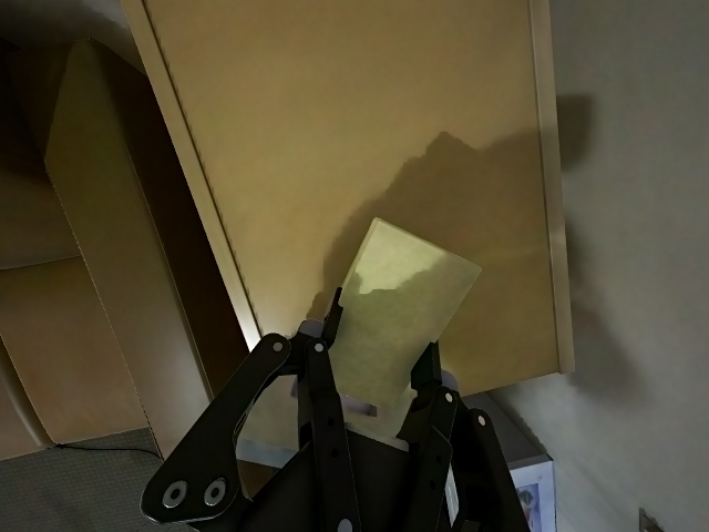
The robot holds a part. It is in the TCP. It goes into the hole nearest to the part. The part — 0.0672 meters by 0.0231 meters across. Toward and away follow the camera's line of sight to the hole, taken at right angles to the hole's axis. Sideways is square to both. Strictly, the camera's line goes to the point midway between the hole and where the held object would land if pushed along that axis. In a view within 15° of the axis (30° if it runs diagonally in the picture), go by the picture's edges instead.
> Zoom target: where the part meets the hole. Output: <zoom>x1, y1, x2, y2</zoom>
<zoom>160, 162, 530, 532</zoom>
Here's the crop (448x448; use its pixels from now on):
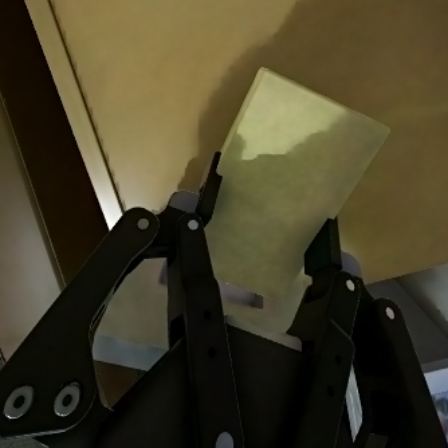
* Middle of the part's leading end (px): (227, 269)
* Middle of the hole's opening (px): (214, 276)
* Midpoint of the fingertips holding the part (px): (269, 177)
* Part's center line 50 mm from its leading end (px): (265, 201)
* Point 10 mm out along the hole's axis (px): (218, 267)
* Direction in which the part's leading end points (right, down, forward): [-0.42, 0.88, 0.24]
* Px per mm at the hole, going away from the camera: 1.3
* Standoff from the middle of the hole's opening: 30.9 mm
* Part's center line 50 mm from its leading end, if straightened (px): (257, 210)
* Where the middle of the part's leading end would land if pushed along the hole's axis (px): (213, 297)
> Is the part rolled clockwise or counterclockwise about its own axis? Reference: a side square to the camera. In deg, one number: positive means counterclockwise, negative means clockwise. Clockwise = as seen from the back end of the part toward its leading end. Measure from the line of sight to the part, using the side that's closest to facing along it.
+22
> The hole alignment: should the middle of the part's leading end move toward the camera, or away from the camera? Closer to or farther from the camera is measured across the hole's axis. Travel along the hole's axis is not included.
Away
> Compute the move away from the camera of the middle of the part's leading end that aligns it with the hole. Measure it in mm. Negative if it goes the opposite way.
+13.4
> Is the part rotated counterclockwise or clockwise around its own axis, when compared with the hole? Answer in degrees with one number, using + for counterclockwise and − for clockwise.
0
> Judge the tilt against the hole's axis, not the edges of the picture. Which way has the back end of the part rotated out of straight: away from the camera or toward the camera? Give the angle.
Away from the camera, 13°
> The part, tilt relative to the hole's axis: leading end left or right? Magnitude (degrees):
Left, 2°
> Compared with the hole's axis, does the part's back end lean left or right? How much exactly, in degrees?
Right, 2°
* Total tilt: 13°
